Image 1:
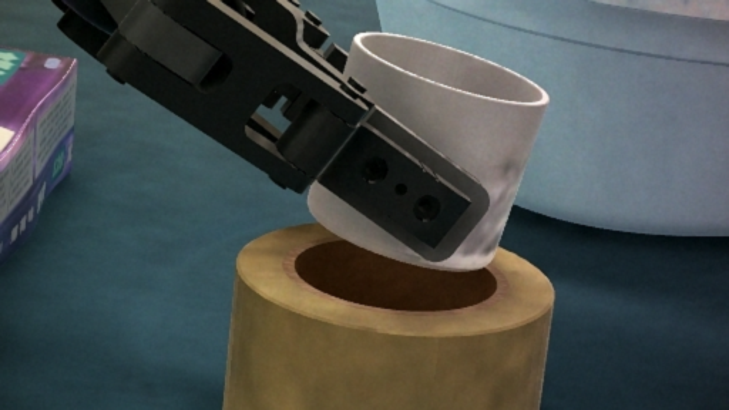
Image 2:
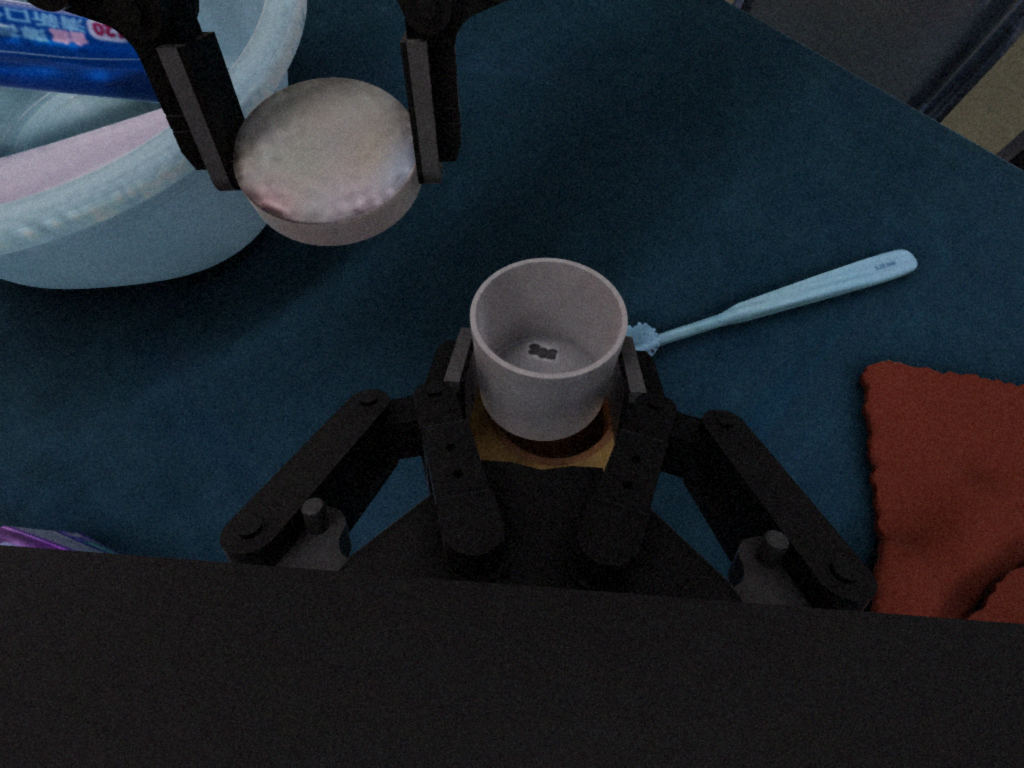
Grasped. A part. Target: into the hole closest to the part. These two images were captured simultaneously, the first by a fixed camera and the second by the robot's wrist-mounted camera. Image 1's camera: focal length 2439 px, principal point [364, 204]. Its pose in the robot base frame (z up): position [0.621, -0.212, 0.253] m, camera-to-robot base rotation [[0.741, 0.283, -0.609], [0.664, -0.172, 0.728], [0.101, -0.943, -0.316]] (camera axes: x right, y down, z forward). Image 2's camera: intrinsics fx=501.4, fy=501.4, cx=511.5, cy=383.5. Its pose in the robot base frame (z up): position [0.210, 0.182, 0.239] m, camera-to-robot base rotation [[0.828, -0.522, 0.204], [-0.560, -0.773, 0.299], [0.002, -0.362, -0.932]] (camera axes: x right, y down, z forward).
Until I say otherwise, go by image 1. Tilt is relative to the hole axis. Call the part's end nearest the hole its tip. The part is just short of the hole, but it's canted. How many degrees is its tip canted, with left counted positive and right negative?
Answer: +11°

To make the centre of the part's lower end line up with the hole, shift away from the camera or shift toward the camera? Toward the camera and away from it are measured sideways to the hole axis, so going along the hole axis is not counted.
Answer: Toward

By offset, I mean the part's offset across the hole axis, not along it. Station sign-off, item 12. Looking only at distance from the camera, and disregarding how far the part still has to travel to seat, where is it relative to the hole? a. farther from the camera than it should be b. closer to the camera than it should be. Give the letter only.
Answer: a

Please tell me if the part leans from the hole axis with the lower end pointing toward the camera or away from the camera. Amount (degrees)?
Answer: Toward, 4°

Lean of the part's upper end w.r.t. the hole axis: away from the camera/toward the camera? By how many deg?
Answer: Away, 4°
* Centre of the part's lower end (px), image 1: [397, 235]
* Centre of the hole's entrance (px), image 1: [395, 273]
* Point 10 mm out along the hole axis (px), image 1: [400, 235]
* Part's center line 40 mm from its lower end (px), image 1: [446, 85]
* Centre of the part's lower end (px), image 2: [541, 387]
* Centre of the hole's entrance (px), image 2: [553, 397]
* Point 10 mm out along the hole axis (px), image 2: [555, 388]
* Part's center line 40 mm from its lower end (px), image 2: [547, 322]
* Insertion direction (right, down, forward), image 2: [0.00, 0.36, 0.93]
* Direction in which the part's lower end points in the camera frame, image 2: [0.00, 0.54, 0.84]
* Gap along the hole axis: 8.1 mm
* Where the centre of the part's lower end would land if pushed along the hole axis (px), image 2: [540, 394]
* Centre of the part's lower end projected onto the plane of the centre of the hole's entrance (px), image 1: [394, 266]

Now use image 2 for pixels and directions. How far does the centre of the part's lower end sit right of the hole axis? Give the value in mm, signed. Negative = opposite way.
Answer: -5.4

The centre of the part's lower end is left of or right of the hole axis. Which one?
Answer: Left
